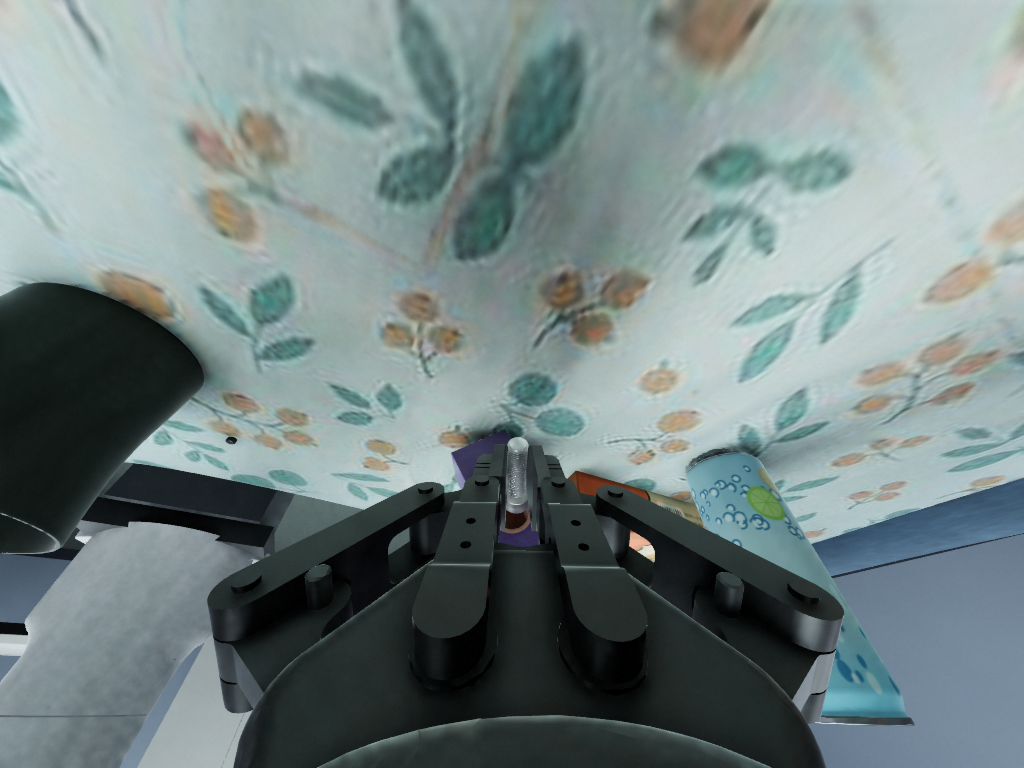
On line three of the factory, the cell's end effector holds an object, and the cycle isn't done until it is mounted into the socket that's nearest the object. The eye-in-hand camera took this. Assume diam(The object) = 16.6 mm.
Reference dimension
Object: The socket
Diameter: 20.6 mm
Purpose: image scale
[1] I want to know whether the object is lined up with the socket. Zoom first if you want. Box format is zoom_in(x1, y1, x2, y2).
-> zoom_in(430, 410, 580, 560)
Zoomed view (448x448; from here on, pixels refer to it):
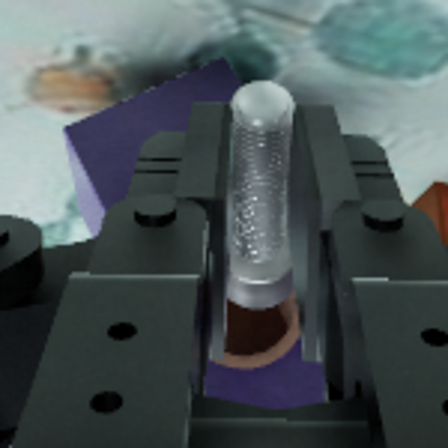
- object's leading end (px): [256, 269]
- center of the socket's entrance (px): [243, 302]
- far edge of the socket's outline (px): [246, 253]
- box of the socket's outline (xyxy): [191, 253, 294, 355]
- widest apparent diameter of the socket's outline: 104 px
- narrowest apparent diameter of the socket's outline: 102 px
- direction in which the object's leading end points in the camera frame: [-0.01, 0.76, 0.65]
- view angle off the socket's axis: 23.1°
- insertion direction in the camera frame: [-0.02, 0.71, 0.71]
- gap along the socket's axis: 14.4 mm
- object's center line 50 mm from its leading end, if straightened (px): [266, 123]
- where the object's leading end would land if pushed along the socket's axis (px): [254, 301]
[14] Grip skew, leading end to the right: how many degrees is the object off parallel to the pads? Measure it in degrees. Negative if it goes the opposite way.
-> +0.3
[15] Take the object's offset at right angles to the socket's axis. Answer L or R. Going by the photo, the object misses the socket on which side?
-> R
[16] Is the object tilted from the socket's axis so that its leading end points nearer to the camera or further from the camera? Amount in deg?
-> nearer, 4.4°
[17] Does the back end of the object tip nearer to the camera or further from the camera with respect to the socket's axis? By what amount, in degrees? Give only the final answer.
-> further, 4.4°
